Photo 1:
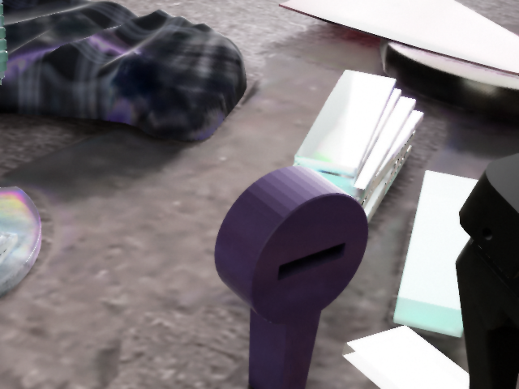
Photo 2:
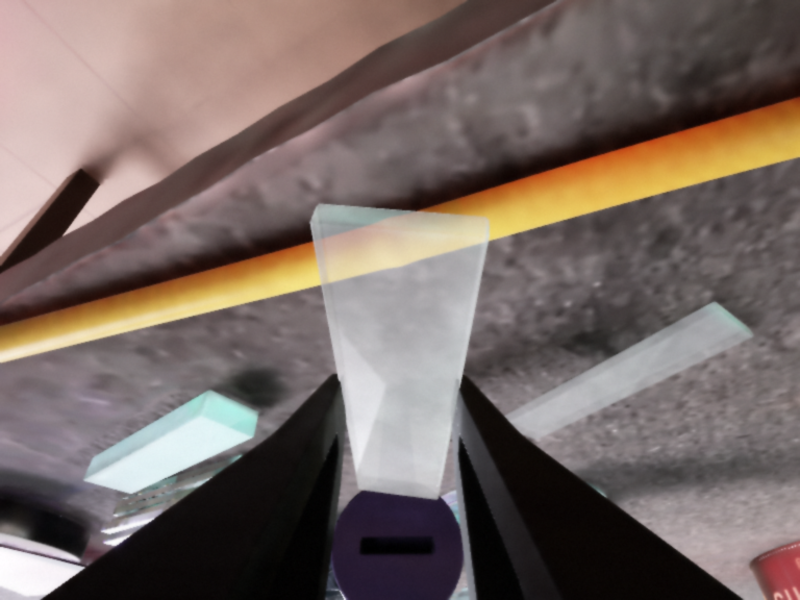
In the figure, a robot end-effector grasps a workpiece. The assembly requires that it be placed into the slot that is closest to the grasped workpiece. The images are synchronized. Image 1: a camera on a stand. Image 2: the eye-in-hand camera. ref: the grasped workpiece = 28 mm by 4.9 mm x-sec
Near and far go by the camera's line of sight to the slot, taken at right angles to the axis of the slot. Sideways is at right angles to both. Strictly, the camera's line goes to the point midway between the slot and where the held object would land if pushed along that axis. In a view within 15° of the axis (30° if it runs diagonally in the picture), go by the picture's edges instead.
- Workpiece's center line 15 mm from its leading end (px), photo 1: [406, 365]
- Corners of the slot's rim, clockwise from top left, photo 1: [279, 265], [345, 242], [343, 256], [277, 280]
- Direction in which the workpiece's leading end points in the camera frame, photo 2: [0.00, 0.66, 0.75]
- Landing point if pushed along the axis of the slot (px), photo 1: [308, 284]
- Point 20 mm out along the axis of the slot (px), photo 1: [350, 291]
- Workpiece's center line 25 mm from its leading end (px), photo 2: [398, 459]
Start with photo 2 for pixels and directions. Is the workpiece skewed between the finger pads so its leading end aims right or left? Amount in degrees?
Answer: 0 degrees
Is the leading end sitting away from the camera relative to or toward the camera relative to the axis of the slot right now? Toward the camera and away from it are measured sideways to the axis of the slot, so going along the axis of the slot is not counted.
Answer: Away
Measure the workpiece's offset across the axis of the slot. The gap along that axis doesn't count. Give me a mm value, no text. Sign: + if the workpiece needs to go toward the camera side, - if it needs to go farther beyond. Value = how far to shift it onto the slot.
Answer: 9.8
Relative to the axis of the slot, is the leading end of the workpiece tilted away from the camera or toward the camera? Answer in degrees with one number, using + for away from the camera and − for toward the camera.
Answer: 0
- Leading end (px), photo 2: [398, 488]
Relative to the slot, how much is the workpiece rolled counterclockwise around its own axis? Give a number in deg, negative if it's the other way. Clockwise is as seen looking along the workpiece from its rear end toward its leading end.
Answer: -8
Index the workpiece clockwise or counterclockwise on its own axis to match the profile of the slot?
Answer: Counterclockwise
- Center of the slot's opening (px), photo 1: [312, 261]
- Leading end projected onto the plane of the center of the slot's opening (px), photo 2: [398, 518]
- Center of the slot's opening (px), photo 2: [397, 545]
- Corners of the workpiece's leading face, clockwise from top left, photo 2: [360, 476], [439, 485], [438, 500], [358, 490]
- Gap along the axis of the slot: 34.3 mm
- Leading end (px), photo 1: [373, 339]
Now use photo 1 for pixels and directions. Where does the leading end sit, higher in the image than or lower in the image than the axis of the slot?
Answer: Lower
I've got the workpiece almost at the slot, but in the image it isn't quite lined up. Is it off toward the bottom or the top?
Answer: bottom
